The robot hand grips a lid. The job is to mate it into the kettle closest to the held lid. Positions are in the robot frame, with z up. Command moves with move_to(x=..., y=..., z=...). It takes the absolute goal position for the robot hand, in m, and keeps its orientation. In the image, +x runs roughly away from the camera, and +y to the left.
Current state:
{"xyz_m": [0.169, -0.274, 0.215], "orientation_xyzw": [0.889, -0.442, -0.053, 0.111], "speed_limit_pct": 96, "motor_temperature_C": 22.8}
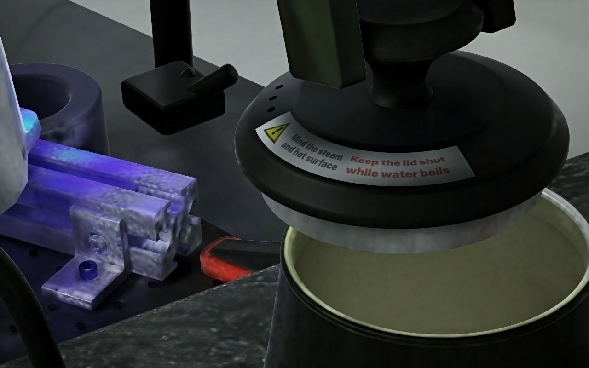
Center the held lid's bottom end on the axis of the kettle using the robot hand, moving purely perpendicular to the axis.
move_to(x=0.176, y=-0.284, z=0.215)
